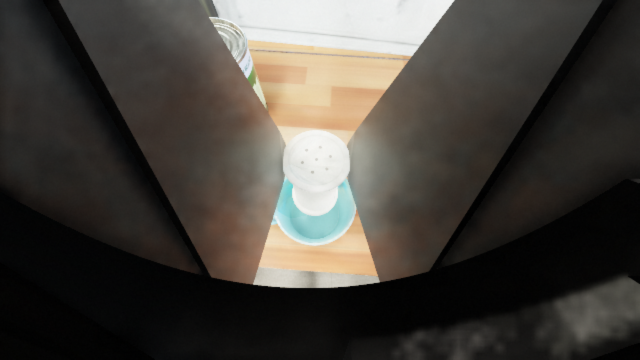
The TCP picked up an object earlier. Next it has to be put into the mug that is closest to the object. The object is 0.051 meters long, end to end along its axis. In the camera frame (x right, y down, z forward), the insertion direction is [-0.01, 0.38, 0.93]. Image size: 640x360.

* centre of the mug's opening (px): (314, 201)
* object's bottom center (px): (315, 193)
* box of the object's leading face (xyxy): [292, 173, 337, 215]
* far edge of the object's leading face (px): (314, 173)
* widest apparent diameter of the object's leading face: 45 px
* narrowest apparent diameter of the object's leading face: 42 px
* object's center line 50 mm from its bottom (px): (316, 159)
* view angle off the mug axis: 16 degrees
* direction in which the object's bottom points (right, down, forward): [-0.03, 0.36, 0.93]

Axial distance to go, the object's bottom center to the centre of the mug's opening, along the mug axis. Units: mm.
Can't tell exactly at this size: probably 0 to 16 mm. A closer look would help.
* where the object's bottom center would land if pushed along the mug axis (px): (315, 198)
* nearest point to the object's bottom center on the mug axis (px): (314, 197)
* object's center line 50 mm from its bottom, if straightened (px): (314, 158)

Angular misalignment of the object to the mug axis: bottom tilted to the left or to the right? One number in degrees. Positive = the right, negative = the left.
-1

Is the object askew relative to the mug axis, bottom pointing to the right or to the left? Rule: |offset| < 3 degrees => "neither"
neither

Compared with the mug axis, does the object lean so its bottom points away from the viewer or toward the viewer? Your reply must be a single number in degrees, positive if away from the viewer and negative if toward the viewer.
1

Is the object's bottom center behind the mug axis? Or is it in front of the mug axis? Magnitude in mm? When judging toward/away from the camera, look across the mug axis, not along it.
behind, 2 mm

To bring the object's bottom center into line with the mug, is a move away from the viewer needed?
no
